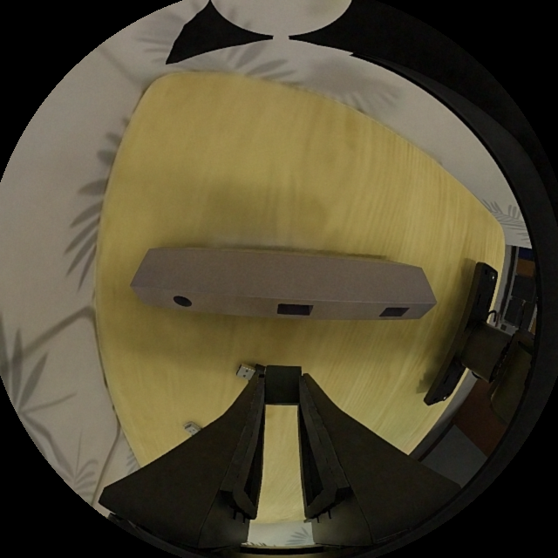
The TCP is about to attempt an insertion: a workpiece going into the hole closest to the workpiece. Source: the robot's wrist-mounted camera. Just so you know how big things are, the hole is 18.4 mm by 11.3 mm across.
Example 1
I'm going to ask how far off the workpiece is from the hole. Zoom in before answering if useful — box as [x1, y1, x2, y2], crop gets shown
[210, 270, 390, 450]
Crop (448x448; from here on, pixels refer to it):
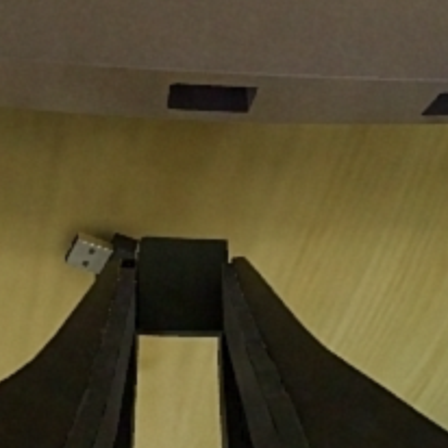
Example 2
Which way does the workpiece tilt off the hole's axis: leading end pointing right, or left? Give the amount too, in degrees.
left, 1°
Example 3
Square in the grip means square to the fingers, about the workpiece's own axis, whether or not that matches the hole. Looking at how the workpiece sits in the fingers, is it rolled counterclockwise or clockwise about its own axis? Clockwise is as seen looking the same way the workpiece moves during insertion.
clockwise
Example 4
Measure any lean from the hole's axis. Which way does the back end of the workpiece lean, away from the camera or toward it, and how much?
Toward the camera, 5 degrees.
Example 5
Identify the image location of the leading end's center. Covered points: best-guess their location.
[179, 244]
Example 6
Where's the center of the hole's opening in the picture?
[211, 98]
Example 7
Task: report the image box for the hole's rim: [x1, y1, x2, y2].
[166, 82, 258, 112]
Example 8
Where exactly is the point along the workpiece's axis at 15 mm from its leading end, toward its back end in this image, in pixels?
[179, 320]
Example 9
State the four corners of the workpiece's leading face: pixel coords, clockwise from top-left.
[139, 233], [227, 238], [215, 252], [134, 248]
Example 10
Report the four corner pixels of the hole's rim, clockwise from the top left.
[169, 82], [258, 87], [248, 112], [166, 109]
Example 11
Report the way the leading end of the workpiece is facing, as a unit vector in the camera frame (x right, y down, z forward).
[0.01, -0.74, 0.68]
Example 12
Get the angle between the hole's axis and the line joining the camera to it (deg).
61°
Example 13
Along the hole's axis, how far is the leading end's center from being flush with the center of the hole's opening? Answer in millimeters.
31.3 mm
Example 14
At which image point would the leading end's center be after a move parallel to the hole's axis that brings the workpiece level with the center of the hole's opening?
[182, 101]
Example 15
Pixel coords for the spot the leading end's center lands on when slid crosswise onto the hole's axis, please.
[212, 242]
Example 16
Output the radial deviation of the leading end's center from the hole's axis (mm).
6.3 mm
